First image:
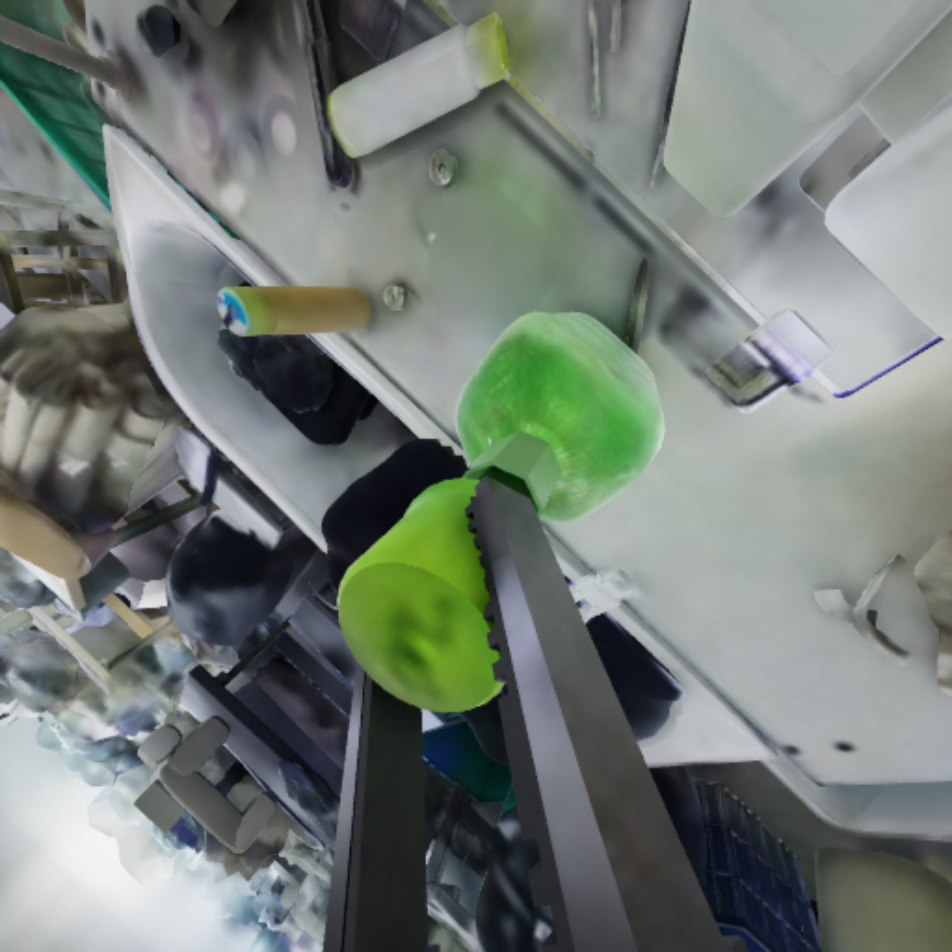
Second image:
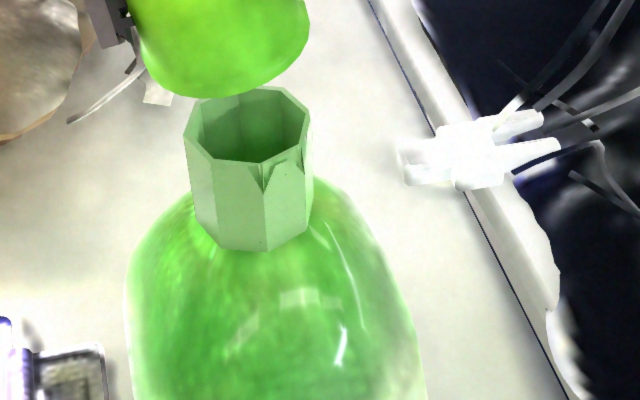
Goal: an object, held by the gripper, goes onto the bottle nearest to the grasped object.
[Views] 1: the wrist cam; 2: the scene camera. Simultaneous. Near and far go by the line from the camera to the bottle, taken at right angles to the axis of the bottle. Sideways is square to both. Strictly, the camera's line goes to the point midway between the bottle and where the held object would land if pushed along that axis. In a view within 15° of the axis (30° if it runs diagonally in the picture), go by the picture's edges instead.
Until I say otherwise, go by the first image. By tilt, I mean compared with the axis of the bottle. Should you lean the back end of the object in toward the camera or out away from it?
away

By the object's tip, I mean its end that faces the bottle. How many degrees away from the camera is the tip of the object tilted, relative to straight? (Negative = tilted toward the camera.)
9°

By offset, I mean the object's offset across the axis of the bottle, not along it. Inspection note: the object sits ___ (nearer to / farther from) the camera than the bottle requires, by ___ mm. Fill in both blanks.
Nearer to, 2.9 mm

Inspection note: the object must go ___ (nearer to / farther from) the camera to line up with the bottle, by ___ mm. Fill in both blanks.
Farther from, 2.9 mm

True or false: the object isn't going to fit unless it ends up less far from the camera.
False
